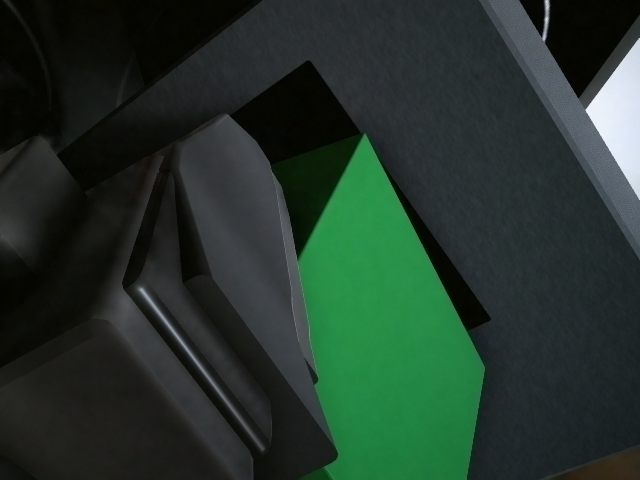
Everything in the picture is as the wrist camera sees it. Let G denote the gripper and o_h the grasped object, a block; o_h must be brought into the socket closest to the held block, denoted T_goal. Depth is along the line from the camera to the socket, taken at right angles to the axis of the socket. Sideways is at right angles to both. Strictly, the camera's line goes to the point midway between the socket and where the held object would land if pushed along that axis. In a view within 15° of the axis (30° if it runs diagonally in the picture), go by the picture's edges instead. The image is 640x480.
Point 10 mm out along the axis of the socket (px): (293, 287)

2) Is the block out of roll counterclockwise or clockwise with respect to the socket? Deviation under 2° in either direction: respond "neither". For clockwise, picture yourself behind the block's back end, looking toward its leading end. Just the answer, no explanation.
Clockwise

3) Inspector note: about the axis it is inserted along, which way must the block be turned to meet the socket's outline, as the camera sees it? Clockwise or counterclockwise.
counterclockwise
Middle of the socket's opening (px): (310, 250)
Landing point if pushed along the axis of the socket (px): (345, 267)

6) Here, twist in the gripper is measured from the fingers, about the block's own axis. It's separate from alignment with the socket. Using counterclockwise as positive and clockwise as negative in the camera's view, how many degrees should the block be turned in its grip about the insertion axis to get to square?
+1.7°

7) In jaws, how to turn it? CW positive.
-1.7°
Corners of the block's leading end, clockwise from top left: (189, 192), (365, 130), (486, 367), (320, 394)

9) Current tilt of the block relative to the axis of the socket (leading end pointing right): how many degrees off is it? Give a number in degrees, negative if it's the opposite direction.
+1.1
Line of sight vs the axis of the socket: 30.7°

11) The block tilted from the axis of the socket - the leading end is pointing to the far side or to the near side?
Near side

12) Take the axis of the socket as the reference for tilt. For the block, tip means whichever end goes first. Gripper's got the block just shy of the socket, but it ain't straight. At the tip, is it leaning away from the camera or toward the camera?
Toward
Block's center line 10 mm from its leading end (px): (318, 331)
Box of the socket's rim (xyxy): [134, 59, 491, 402]
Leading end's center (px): (339, 281)
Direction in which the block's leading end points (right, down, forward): [0.28, -0.57, 0.77]
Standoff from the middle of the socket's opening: 3.7 mm
